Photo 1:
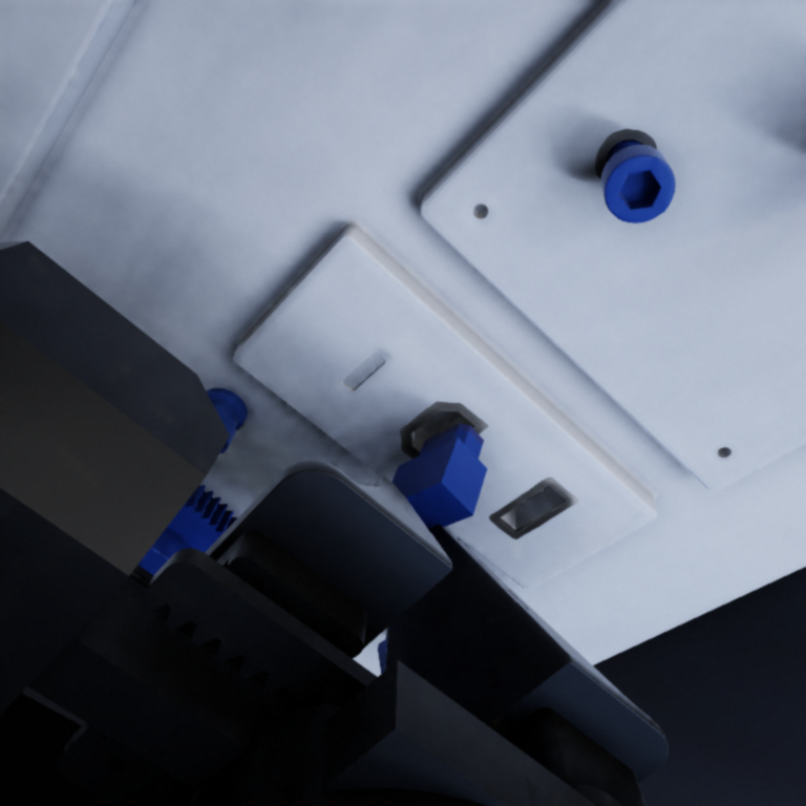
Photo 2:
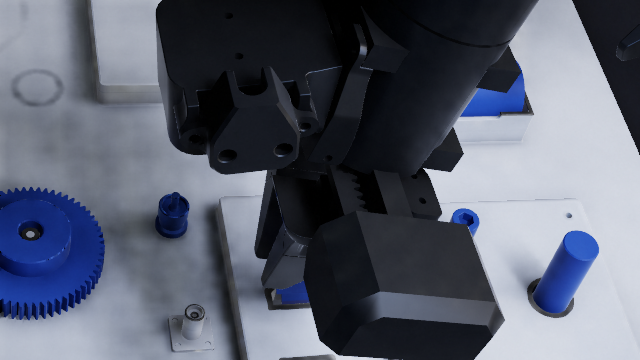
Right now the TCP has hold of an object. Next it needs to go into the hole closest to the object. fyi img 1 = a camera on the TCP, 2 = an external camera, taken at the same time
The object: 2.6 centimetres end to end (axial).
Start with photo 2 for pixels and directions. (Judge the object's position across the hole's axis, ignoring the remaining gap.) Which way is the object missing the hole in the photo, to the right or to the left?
It's missing it to the right.

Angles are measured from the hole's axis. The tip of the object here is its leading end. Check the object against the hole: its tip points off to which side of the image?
Right

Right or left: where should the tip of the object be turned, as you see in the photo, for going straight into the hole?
left

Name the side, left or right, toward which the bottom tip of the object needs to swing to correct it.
left

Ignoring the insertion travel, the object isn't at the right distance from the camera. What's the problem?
It's too close to the camera.

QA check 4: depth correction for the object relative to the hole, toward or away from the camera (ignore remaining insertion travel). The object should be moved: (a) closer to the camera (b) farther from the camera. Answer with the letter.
b

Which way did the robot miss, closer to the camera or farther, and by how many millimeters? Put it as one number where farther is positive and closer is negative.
-2 mm
